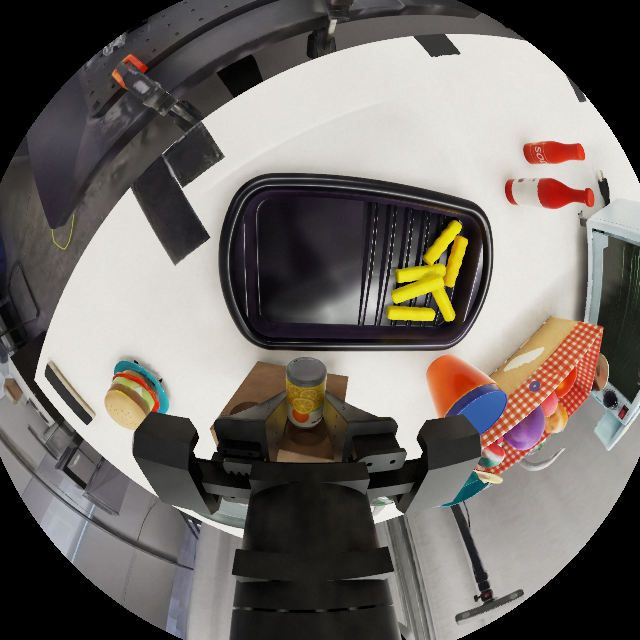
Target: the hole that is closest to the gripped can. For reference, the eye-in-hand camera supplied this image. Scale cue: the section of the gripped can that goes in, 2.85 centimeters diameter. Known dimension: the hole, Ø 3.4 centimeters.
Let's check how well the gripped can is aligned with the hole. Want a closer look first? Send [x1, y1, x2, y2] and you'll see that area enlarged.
[210, 330, 340, 460]
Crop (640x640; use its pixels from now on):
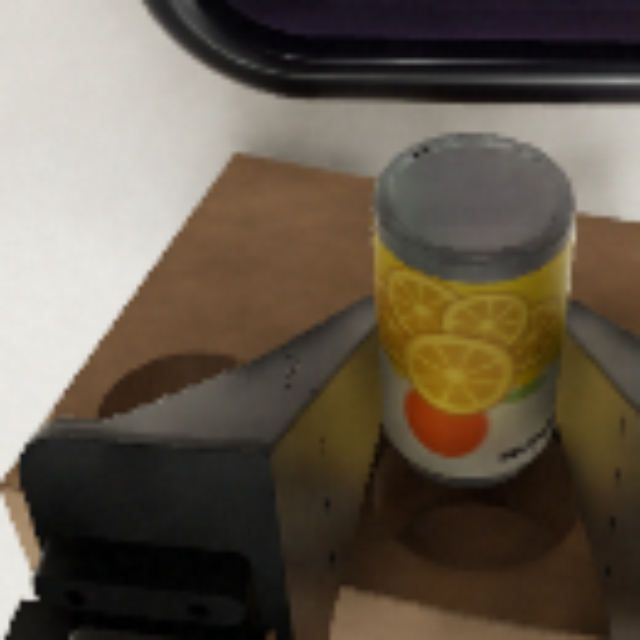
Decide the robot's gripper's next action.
Swing the gripped can's rear end 3° further from the camera, pivoting on its leading end. Shift the gripped can 2.0 mm to the right and 10.5 mm nearer to the camera. Then slide it straight in.
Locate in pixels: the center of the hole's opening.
(478, 487)
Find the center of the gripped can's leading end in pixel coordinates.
(468, 433)
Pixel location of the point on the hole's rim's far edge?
(480, 411)
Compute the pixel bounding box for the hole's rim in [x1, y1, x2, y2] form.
[372, 411, 583, 571]
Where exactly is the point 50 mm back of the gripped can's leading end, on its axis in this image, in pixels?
(474, 208)
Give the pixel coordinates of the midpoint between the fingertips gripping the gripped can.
(477, 317)
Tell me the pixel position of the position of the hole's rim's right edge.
(585, 490)
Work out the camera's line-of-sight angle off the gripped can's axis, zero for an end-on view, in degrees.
38°
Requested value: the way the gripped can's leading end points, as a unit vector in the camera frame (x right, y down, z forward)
[-0.06, 0.88, 0.47]
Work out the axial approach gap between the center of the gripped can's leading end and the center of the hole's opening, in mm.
1.6 mm
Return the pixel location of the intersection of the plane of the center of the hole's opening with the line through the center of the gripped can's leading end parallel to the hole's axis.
(467, 439)
